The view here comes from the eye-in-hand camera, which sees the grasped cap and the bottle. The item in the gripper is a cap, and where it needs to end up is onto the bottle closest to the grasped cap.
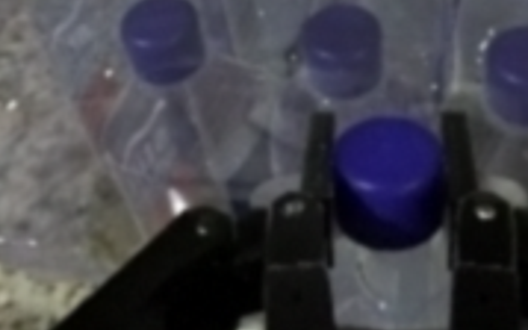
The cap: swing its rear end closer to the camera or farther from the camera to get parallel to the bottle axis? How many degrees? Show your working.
If it were straight, the cap would be seen about 31° from end-on
It's seen about 46° from end-on
Its rear end leans 46 - 31 = 15° farther from the camera, so its leading end points closer to the camera
Final answer: 15 degrees closer

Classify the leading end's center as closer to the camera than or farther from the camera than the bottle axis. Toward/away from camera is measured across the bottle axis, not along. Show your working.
Leading end at (389, 208), bottle at (401, 231)
Gap along the axis ≈ 8.1 mm
Pushed straight on, it lands at (390, 225)
Its miss has a component of 6.4 px farther from the camera
Scale that way ≈ 3.45 px/mm
Offset = 6.4 / 3.45 = 1.9 mm
Final answer: Farther

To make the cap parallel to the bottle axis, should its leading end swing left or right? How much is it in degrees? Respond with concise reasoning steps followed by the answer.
Leading end at (389, 208)
20 mm back along its center line: (386, 148)
If it were straight, that would be at (387, 163)
The difference has a component of 0.7 px left
At about 4.08 px/mm, that's 0.7 / 4.08 = 0.2 mm
Its rear end leans asin(0.2 / 20) = 1° that way, so its leading end points right
Final answer: 1 degree left

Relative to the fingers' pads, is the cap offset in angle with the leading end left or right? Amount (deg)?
3 degrees right

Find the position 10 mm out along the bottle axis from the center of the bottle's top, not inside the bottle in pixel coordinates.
(400, 210)

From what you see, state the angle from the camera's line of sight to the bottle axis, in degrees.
30

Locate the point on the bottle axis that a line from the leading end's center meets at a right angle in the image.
(400, 214)
